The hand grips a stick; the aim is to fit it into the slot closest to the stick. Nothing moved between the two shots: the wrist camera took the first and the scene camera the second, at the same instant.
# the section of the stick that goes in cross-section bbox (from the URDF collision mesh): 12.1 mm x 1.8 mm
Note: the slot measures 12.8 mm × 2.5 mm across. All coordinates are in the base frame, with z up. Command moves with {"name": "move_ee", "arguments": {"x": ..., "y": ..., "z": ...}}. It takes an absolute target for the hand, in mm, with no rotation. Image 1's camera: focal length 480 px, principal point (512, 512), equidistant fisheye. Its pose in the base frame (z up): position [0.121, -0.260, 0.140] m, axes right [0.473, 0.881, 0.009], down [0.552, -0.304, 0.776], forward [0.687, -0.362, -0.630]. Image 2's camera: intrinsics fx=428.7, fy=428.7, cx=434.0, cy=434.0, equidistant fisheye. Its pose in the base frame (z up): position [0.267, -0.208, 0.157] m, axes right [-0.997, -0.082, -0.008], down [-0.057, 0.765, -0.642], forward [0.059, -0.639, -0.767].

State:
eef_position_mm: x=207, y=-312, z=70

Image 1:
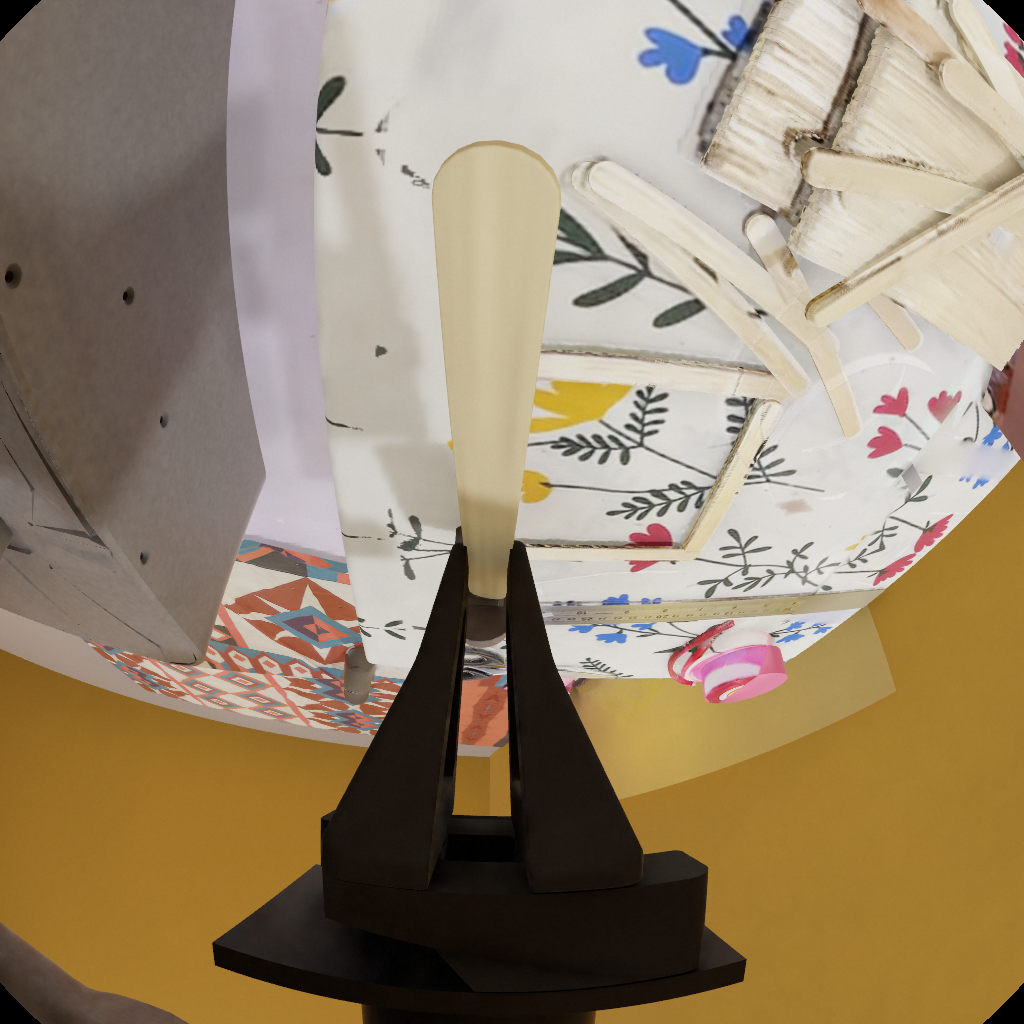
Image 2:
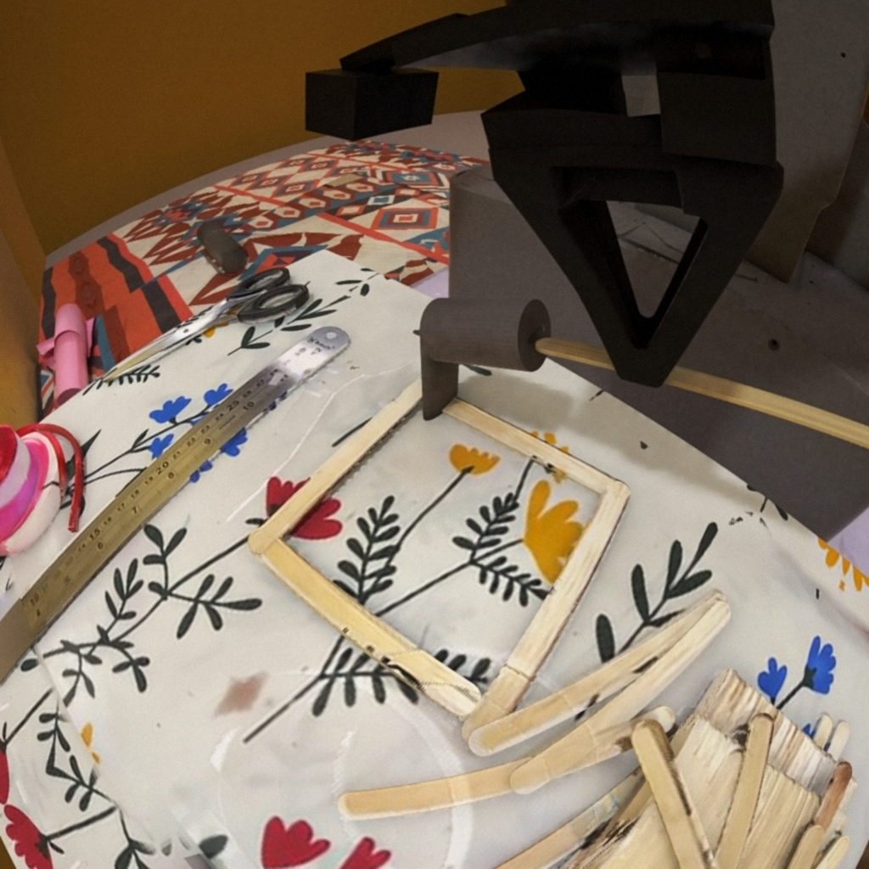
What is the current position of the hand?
x=207, y=-312, z=70
